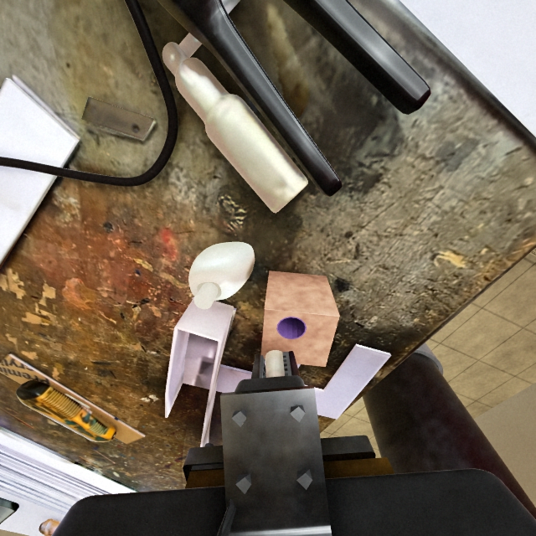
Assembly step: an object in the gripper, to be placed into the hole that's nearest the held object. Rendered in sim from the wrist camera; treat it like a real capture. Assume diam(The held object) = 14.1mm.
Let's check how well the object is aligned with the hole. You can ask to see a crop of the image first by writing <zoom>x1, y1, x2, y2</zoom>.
<zoom>220, 290, 320, 390</zoom>
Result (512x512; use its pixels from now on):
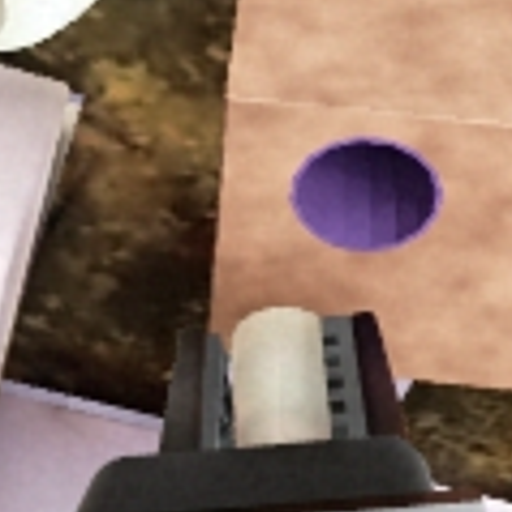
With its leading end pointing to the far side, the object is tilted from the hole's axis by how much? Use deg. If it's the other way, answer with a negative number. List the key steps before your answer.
If it were straight, the object would be seen about 50° from end-on
It's seen about 47° from end-on
Its tail end leans 50 - 47 = 3° to the near side, so its leading end points to the far side
Answer: 3
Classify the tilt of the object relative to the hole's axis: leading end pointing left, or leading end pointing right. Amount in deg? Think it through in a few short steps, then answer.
Leading end at (282, 345)
10 mm back along its center line: (284, 405)
If it were straight, that would be at (279, 407)
The difference has a component of 5.4 px right
At about 7.73 px/mm, that's 5.4 / 7.73 = 0.7 mm
Its tail end leans asin(0.7 / 10) = 4° that way, so its leading end points left
Answer: Left, 4°
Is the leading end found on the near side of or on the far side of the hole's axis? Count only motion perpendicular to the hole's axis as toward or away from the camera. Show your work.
Leading end at (282, 345), hole at (365, 196)
Gap along the axis ≈ 11.4 mm
Pushed straight in, it lands at (285, 281)
Its miss has a component of 88.0 px to the far side
Scale that way ≈ 5.18 px/mm
Offset = 88.0 / 5.18 = 17.0 mm
Answer: Far side
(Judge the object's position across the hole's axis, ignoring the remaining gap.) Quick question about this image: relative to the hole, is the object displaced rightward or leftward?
It's displaced leftward.
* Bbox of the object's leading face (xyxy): [230, 306, 334, 382]
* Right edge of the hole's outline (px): (436, 198)
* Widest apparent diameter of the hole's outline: 139 px
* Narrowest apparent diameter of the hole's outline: 104 px
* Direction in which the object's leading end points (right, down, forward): [0.00, -0.42, 0.91]
